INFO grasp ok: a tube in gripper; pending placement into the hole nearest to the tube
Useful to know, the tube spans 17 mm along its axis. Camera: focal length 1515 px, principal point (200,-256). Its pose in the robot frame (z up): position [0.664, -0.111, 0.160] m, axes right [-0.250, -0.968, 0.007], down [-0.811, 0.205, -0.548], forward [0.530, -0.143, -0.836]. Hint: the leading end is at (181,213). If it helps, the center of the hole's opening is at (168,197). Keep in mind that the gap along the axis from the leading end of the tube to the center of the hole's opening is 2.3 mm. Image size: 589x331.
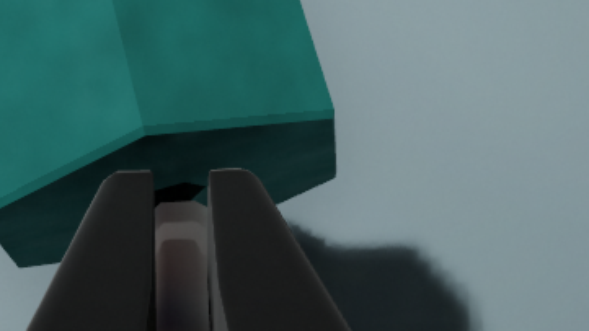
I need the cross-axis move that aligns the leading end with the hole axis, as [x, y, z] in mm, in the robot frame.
[0.0, 0.4, -3.2]
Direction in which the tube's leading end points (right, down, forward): [-0.02, -0.78, 0.62]
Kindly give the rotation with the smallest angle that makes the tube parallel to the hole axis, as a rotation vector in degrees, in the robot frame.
[0, -5, 14]
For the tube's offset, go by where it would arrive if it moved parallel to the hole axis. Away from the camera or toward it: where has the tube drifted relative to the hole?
Toward it
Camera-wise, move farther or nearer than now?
Farther
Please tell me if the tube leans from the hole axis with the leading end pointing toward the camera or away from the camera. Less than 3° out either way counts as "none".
Away
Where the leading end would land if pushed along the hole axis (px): (173,182)
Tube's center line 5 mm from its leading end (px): (181,280)
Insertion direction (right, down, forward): [-0.25, -0.81, 0.53]
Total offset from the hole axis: 3.3 mm
